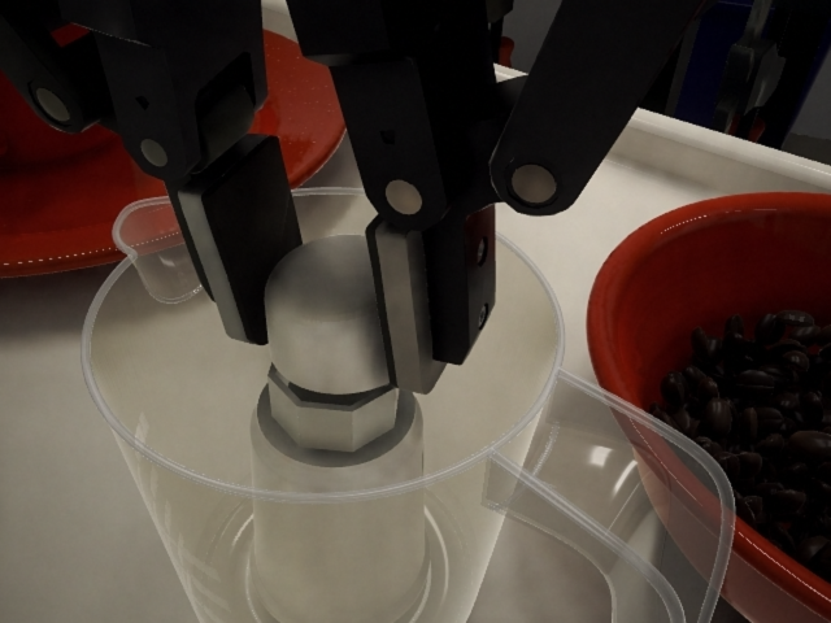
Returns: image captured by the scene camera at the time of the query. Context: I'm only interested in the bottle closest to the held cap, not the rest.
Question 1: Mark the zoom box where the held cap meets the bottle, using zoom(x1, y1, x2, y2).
zoom(260, 240, 520, 500)
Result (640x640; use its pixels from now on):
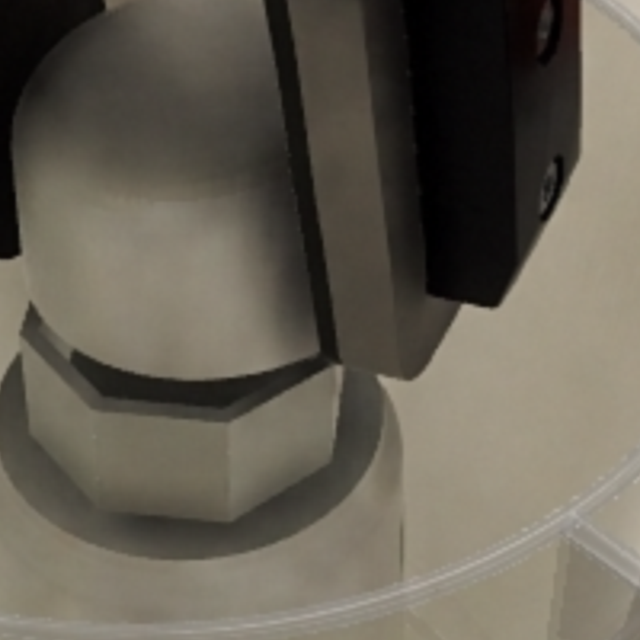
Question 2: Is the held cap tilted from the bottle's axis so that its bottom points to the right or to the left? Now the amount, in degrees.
7° right
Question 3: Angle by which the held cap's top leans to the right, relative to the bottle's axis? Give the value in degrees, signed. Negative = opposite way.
-7
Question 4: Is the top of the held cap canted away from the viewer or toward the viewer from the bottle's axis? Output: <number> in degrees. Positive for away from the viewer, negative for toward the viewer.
-1
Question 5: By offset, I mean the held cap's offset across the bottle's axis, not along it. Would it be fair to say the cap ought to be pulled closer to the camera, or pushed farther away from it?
pulled
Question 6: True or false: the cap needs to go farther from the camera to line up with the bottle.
False
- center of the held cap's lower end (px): [222, 231]
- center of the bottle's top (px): [187, 302]
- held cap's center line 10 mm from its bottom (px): [205, 136]
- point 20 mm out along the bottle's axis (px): [181, 101]
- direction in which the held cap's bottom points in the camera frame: [0.07, 0.75, 0.66]
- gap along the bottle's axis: 2.7 mm
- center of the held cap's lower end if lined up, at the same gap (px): [186, 277]
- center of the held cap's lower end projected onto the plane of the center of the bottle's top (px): [222, 256]
